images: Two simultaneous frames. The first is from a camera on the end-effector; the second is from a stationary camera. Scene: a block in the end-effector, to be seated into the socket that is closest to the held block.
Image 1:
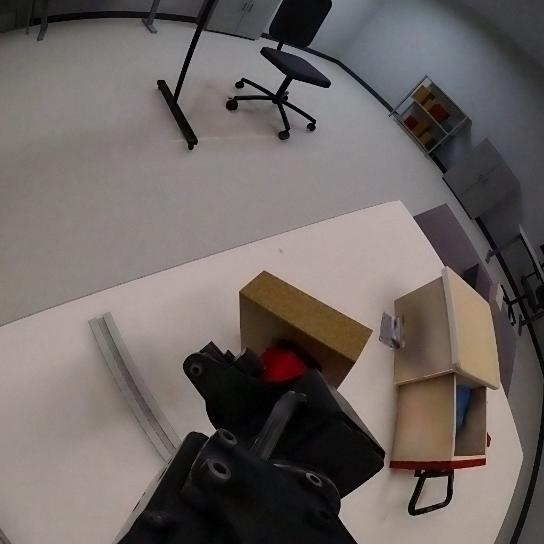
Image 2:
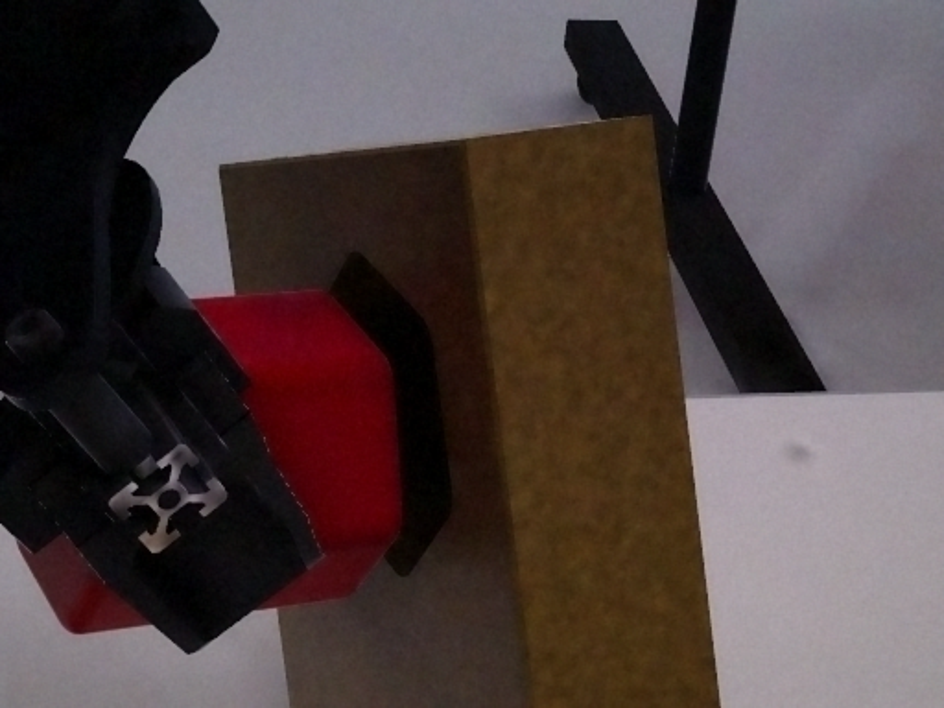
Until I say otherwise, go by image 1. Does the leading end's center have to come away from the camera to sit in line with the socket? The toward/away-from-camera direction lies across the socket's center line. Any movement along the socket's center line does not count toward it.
no
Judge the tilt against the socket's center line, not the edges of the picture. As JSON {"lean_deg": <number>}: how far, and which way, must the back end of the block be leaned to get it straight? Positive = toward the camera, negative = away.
{"lean_deg": -5}
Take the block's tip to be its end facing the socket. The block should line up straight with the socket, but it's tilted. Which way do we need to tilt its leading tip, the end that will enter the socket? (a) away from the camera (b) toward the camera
b
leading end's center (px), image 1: (288, 368)
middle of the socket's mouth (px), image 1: (294, 361)
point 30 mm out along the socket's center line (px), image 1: (268, 392)
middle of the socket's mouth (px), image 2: (378, 414)
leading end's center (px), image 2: (343, 442)
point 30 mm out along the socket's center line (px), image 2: (176, 450)
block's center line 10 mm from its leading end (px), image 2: (276, 449)
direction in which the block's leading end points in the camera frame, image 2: [0.88, -0.08, 0.47]
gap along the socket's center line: 5.7 mm
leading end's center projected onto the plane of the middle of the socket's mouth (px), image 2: (379, 435)
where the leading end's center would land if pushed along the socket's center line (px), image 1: (293, 362)
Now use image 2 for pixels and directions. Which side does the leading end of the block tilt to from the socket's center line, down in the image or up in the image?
down
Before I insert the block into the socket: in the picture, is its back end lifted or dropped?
Lifted
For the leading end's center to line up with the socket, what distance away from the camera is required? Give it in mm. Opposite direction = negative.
-0.9
